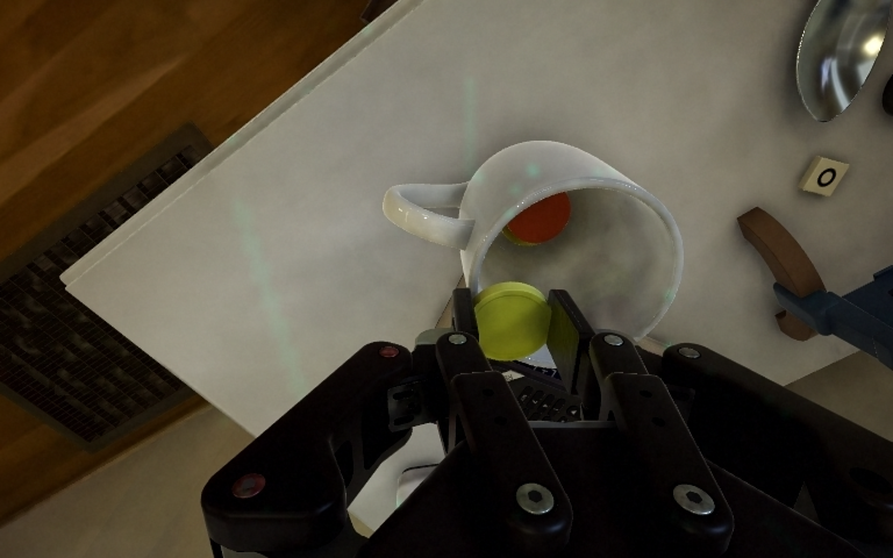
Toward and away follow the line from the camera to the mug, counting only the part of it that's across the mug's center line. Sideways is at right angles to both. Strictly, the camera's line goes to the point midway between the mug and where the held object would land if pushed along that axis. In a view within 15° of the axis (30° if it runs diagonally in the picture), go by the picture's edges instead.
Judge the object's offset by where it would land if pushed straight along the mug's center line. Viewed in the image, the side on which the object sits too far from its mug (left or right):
Left
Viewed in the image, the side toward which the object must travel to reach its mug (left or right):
Right
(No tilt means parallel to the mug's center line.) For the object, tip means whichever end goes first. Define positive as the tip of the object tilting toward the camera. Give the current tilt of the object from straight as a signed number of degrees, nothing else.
2
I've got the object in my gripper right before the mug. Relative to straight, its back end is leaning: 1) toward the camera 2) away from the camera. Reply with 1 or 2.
2
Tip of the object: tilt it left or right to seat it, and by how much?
Left by 3°
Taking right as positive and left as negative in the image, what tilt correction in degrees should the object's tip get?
-3°
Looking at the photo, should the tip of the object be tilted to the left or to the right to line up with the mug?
To the left.
